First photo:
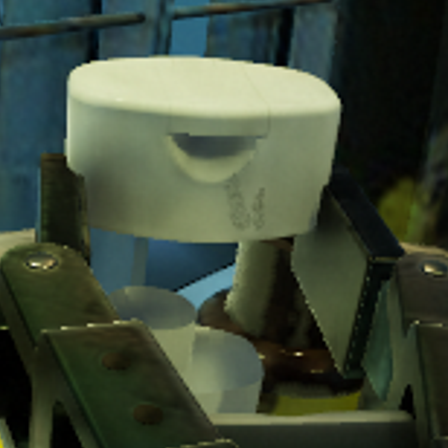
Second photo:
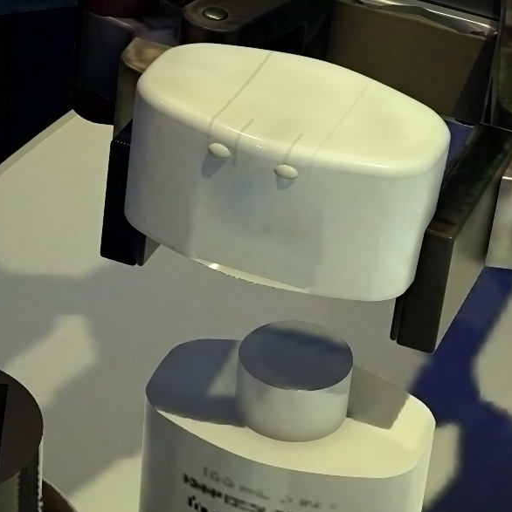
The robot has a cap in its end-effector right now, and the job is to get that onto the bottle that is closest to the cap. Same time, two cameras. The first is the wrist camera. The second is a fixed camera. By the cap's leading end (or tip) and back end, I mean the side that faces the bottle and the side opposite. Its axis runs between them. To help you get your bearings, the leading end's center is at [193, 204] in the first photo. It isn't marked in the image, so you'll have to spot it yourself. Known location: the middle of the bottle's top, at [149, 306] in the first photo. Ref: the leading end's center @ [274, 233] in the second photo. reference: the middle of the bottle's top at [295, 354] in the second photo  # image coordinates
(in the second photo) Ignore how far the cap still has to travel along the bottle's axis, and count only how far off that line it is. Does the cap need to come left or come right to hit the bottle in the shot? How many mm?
Right, 5.1 mm
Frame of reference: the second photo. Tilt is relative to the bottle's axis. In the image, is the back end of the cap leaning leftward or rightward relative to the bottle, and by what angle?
Rightward, 3°
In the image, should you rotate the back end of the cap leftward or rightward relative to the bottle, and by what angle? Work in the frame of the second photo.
Leftward, 3°
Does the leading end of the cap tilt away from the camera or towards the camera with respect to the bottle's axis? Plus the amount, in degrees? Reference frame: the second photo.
towards, 4°
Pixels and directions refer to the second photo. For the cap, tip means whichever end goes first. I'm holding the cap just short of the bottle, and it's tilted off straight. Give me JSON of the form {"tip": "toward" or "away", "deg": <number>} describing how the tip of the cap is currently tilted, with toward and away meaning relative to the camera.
{"tip": "toward", "deg": 4}
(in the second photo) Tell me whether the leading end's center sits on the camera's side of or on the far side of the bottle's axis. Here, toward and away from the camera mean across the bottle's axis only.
far side
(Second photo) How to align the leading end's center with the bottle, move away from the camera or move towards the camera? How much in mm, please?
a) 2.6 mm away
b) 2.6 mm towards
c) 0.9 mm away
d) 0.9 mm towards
b
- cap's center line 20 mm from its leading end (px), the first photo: [204, 99]
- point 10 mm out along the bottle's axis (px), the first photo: [155, 258]
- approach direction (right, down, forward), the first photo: [-0.05, 0.96, 0.27]
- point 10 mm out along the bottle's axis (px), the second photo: [301, 304]
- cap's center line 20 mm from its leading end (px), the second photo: [291, 119]
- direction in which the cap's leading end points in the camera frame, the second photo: [-0.14, 0.82, 0.55]
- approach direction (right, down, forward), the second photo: [-0.09, 0.78, 0.62]
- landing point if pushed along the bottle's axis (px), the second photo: [264, 341]
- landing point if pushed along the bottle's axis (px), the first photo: [180, 310]
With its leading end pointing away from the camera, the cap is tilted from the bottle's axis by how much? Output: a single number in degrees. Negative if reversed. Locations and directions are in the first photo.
5
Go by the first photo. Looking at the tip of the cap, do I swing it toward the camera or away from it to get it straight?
Toward
